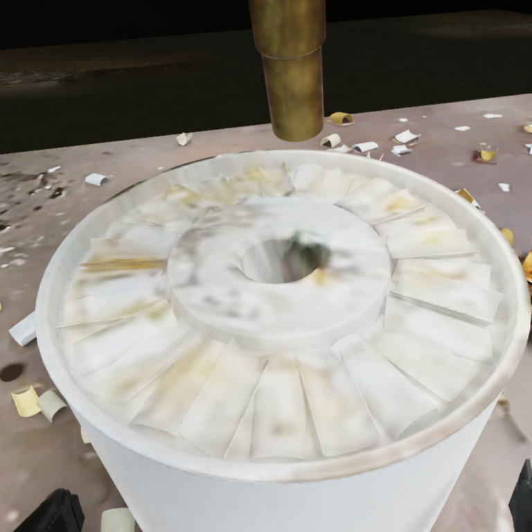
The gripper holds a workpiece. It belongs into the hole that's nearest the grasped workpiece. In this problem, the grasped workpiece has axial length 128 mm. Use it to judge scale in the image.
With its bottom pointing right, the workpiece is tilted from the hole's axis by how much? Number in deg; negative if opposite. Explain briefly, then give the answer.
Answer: Bottom at (298, 126)
20 mm back along its center line: (291, 48)
If it were straight, that would be at (298, 40)
The difference has a component of 7.9 px left
At about 4.51 px/mm, that's 7.9 / 4.51 = 1.8 mm
Its rear end leans asin(1.8 / 20) = 5° that way, so its bottom points right
Final answer: 5
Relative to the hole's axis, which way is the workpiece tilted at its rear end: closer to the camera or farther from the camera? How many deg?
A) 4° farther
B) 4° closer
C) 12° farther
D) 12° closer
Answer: D
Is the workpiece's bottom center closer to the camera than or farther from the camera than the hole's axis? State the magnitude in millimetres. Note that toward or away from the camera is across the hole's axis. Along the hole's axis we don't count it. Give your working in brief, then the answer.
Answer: Bottom at (298, 126), hole at (277, 253)
Gap along the axis ≈ 34.9 mm
Pushed straight in, it lands at (297, 237)
Its miss has a component of 15.9 px farther from the camera
Scale that way ≈ 2.03 px/mm
Offset = 15.9 / 2.03 = 7.8 mm
Final answer: Farther, 7.8 mm
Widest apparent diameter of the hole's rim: 86 px
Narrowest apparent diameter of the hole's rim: 53 px
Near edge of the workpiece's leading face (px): (299, 142)
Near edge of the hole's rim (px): (276, 282)
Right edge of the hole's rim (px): (320, 252)
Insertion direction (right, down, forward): [0.04, 0.77, 0.64]
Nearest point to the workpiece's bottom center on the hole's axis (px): (273, 140)
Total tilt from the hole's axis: 13°
